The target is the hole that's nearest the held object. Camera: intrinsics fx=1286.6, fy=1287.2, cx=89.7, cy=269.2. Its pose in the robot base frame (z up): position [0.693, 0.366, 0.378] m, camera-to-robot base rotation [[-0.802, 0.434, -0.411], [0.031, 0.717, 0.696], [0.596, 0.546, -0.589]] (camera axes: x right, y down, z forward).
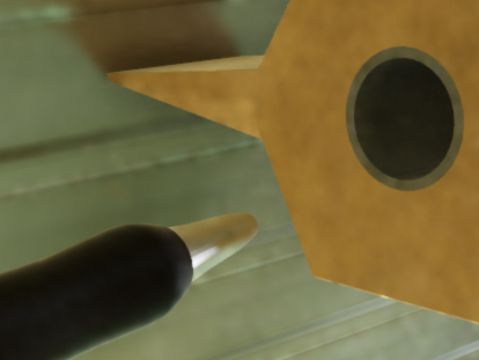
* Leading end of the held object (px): [248, 224]
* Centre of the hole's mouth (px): [402, 119]
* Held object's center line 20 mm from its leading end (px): [138, 272]
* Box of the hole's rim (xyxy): [353, 57, 454, 180]
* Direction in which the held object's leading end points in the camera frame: [0.66, -0.28, 0.70]
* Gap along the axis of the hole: 17 mm
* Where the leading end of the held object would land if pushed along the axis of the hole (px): [344, 201]
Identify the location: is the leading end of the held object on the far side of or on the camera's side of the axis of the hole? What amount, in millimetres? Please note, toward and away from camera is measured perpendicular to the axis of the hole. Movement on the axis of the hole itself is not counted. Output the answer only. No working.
11 mm to the far side
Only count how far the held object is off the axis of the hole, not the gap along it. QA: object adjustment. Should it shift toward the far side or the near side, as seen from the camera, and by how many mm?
Near side, 11 mm
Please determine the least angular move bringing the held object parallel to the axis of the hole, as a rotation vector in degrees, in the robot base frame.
[3, 9, 0]
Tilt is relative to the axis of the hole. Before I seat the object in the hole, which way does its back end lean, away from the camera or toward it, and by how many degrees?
Toward the camera, by 7 degrees.
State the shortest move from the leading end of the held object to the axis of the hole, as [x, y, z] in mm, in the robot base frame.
[-4.1, -12.7, 3.3]
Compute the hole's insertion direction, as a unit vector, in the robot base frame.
[-0.95, 0.31, 0.00]
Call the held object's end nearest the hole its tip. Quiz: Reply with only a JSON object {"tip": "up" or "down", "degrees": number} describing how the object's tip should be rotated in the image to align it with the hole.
{"tip": "down", "degrees": 6}
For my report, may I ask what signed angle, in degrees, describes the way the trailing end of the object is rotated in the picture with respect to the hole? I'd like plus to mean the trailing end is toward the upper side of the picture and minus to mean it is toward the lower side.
-6°
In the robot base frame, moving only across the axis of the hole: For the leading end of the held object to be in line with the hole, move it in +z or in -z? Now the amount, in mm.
3 mm +z
